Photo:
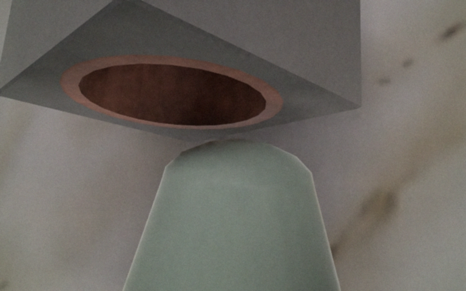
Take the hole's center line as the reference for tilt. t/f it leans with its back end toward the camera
false
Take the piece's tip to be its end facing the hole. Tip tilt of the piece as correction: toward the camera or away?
As correction, the tip should be tilted 10° away from the camera.
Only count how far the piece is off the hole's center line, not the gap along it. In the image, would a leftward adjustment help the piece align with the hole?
Yes
